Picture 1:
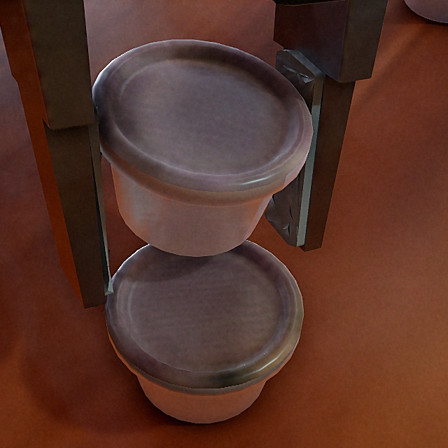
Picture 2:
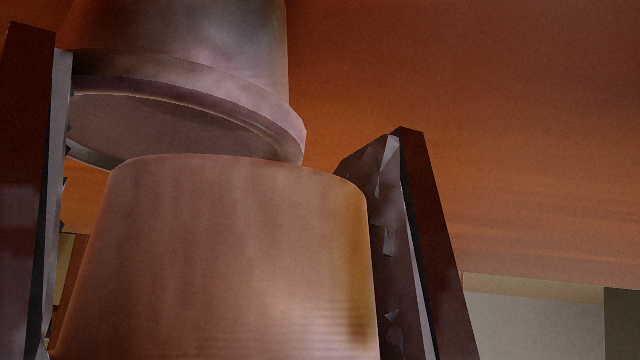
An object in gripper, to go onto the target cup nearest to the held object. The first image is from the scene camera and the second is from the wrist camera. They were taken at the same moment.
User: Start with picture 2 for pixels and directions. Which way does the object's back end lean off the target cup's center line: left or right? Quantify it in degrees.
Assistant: 3° right
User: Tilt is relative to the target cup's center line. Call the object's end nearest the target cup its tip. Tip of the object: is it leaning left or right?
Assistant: Left.
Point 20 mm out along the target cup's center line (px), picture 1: (208, 233)
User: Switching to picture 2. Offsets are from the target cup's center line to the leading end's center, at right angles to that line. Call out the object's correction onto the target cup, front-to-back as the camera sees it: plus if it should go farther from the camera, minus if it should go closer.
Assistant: +16.6 mm
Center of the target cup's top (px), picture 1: (205, 300)
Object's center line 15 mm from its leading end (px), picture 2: (228, 309)
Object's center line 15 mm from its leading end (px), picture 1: (197, 150)
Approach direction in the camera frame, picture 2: [0.11, -0.95, 0.30]
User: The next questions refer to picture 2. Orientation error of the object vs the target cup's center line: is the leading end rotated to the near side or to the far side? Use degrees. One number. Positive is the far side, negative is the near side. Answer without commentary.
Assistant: -6
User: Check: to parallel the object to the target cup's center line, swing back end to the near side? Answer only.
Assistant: Yes
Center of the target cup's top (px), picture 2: (161, 147)
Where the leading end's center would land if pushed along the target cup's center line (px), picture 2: (250, 120)
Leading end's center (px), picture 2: (241, 182)
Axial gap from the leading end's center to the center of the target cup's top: 8.2 mm
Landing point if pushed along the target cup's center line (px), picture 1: (188, 231)
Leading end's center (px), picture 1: (188, 204)
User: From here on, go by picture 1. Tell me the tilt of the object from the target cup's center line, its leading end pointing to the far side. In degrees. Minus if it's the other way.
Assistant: 2
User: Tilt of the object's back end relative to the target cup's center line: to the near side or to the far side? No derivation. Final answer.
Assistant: Near side
